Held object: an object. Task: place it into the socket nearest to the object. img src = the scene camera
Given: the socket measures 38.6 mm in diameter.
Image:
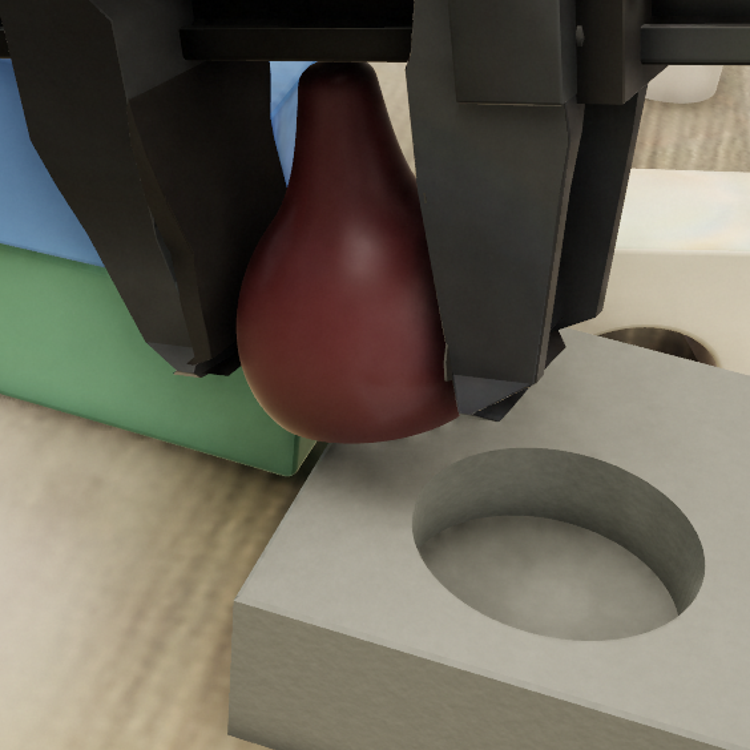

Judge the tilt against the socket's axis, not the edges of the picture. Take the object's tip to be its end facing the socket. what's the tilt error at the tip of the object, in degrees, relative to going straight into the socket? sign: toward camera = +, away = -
+7°
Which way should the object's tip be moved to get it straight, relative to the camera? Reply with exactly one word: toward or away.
away
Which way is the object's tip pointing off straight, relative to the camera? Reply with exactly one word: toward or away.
toward
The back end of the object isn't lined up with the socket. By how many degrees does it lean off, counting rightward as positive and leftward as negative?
-14°
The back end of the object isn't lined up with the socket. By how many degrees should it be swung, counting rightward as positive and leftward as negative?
+14°
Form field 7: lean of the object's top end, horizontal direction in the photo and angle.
Left, 14°
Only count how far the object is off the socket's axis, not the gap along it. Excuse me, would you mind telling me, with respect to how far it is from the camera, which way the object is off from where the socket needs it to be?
Too far from the camera
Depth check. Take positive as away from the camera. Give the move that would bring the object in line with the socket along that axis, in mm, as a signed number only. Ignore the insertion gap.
-7.8
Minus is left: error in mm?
-26.8 mm
